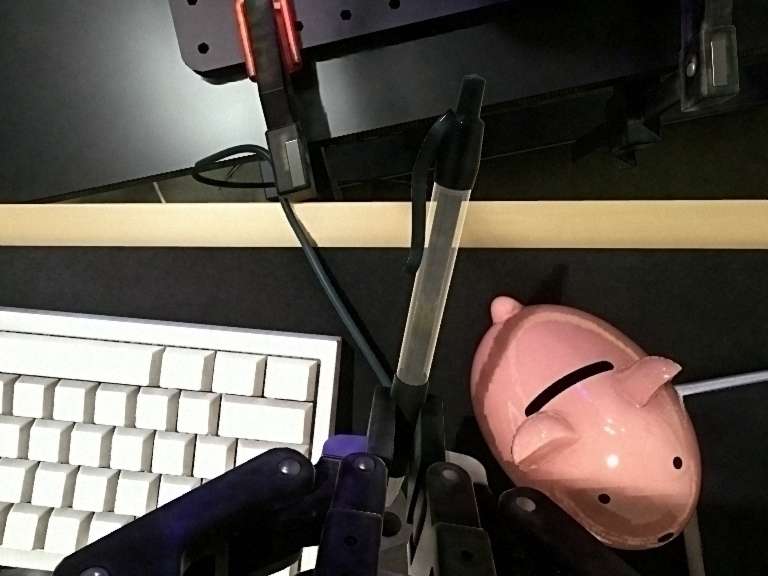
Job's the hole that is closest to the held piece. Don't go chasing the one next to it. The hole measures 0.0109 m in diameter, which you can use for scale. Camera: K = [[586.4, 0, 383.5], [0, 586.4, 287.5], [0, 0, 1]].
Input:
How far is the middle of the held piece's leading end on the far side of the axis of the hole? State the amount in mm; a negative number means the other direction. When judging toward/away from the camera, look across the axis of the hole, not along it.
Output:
-8.4
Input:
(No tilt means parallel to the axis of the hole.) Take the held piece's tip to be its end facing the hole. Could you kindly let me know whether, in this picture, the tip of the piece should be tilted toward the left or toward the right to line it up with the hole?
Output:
The tip should be tilted toward the right.
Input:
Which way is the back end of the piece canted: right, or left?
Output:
It's canted right.
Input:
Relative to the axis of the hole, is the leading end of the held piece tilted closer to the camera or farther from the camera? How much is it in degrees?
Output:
closer, 8°
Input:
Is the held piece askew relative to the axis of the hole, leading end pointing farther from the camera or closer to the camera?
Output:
closer
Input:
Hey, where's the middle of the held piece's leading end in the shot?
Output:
x=386, y=502
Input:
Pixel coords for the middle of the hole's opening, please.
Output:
x=387, y=523
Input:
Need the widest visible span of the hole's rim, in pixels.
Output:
28 px
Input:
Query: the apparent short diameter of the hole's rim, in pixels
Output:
25 px
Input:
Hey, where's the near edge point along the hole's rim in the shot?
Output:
x=386, y=536
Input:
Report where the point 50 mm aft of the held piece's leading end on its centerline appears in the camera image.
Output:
x=409, y=388
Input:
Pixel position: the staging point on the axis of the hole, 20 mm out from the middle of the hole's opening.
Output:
x=390, y=492
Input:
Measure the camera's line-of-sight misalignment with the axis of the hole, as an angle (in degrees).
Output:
33°
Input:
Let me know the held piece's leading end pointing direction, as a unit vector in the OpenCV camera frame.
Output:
[-0.15, 0.88, 0.46]
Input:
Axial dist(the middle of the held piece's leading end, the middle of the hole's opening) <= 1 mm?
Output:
no
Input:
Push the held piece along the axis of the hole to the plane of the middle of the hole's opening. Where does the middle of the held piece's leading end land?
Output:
x=382, y=543
